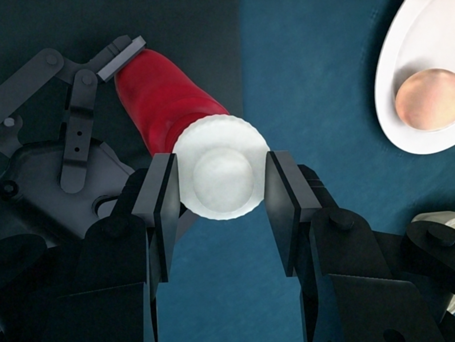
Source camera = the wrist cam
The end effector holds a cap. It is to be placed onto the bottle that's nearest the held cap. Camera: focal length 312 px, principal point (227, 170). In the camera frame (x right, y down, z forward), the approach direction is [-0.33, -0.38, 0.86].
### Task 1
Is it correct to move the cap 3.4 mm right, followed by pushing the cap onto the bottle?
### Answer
Not yet. That move goes the wrong way. Swing the cap's rear end 15.5° right and 8.5° down in the image, pivoting on its leading end. Shift the cap 3.4 mm left. Then push it straight on.
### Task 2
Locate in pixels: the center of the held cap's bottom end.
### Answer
(220, 163)
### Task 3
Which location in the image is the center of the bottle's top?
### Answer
(203, 152)
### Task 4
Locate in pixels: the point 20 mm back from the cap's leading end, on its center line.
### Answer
(222, 177)
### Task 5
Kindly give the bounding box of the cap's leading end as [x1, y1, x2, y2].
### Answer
[171, 114, 268, 208]
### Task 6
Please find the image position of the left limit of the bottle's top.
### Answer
(168, 157)
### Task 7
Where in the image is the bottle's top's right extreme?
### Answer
(236, 148)
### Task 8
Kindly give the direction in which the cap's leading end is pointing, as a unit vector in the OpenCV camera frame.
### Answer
[-0.06, -0.26, 0.96]
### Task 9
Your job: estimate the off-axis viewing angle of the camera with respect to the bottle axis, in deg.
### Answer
24.9
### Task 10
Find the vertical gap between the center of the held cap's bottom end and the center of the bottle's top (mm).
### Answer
13.0
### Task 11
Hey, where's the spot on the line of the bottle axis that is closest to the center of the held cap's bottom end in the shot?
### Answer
(212, 163)
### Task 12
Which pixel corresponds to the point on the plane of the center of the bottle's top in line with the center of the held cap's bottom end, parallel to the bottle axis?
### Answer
(211, 152)
